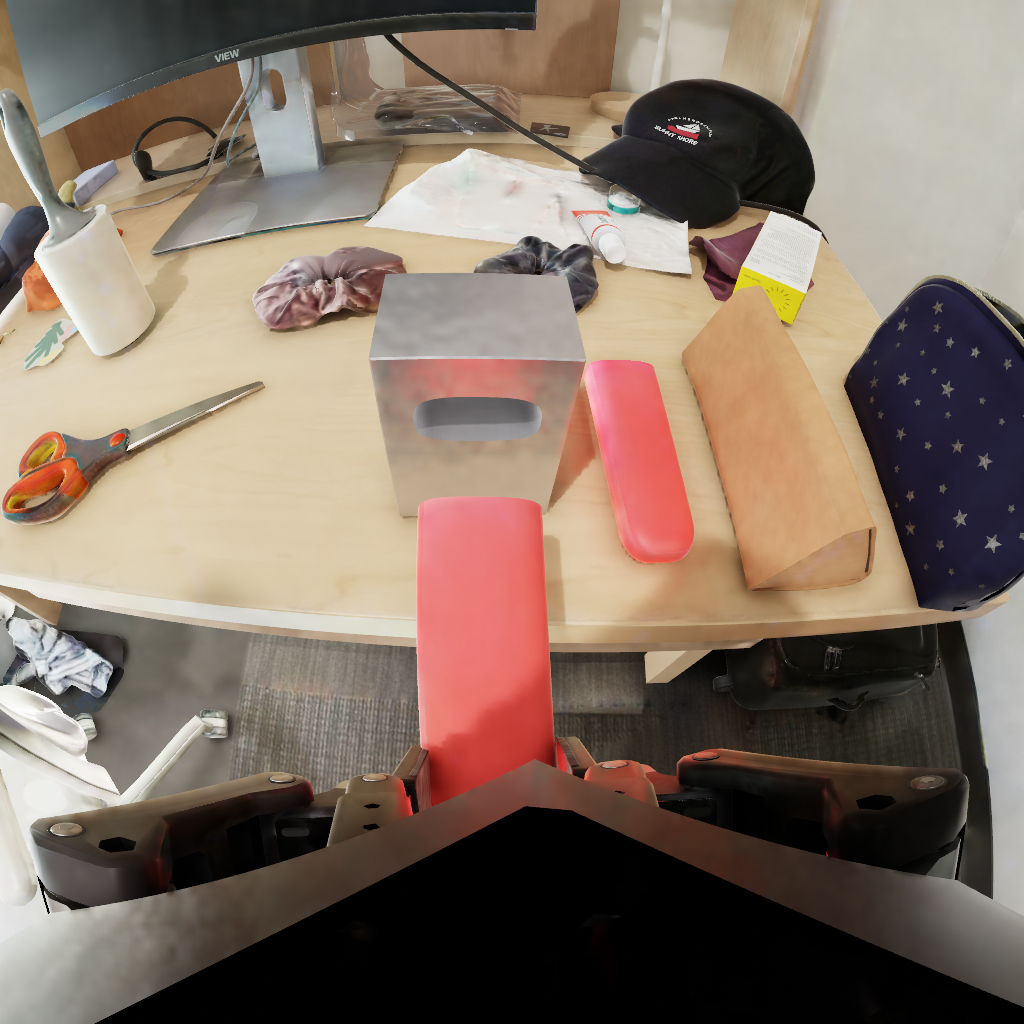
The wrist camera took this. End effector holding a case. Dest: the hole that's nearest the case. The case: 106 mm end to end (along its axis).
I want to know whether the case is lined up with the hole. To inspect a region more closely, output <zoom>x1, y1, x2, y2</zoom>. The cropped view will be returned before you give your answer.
<zoom>270, 300, 900, 930</zoom>
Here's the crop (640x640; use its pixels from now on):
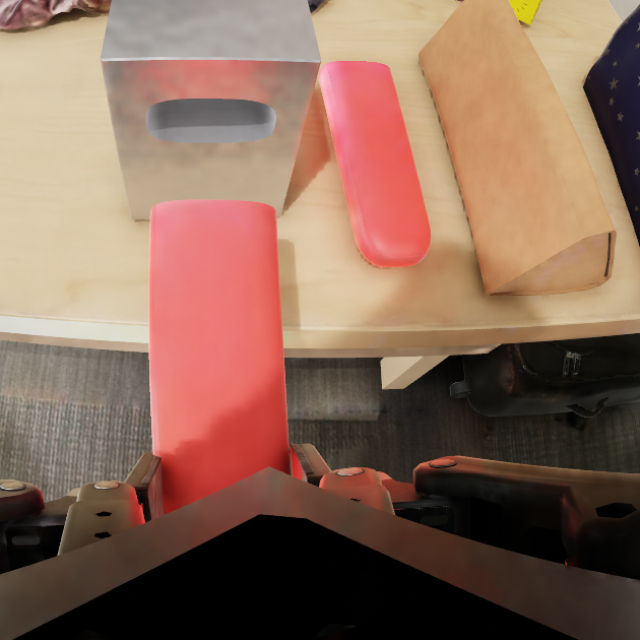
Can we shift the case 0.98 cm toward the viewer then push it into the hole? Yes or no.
No. Swing the case's back end 2° away from the viewer, pivoting on its leading end. Then make that move, and slide it straight in.
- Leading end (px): (213, 216)
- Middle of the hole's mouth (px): (211, 121)
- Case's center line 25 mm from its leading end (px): (215, 283)
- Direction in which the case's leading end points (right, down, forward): [-0.05, -0.84, 0.54]
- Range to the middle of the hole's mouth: 18.9 cm
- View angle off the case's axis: 57°
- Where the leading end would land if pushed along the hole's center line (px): (211, 138)
